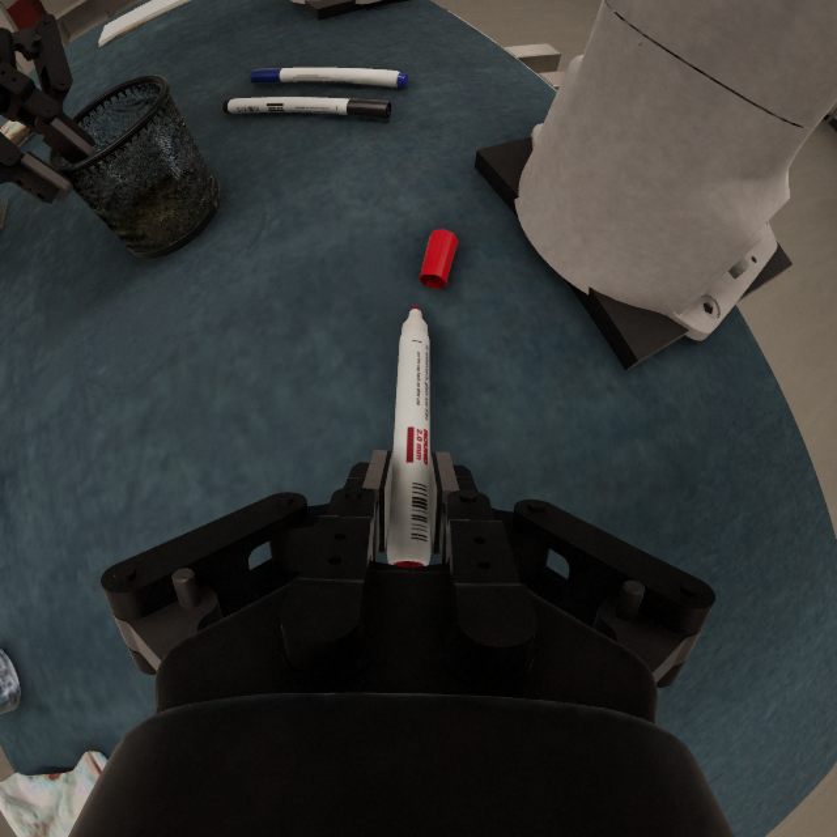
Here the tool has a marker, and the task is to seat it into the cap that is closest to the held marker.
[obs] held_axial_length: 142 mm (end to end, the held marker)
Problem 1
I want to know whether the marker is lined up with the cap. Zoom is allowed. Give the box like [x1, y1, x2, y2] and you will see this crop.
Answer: [340, 230, 480, 370]
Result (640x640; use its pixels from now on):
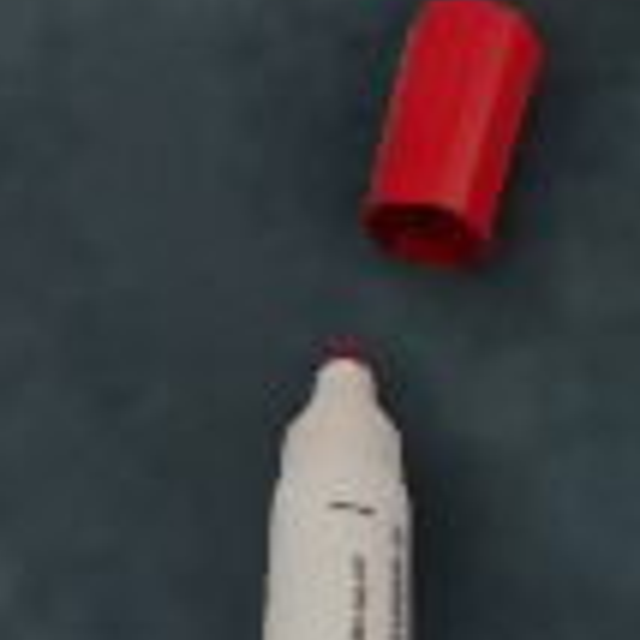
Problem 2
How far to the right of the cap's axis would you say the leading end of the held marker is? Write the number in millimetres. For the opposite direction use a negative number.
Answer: -5.3
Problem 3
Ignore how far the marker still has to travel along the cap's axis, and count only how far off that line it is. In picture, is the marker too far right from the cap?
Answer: No
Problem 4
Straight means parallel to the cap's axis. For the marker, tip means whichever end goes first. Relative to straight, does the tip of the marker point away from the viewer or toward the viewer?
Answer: away
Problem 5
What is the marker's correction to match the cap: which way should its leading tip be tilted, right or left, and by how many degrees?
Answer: Right, 9 degrees
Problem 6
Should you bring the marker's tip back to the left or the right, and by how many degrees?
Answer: The right, 9°
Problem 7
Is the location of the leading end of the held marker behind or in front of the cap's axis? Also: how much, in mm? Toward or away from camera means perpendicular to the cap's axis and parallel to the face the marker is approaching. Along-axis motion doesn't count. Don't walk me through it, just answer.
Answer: In front, 1.6 mm
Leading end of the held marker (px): (345, 348)
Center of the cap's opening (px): (423, 234)
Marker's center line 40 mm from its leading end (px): (338, 598)
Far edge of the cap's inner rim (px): (415, 261)
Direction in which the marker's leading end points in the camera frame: [0.01, -0.82, 0.58]
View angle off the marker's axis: 40°
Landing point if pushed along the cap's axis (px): (382, 216)
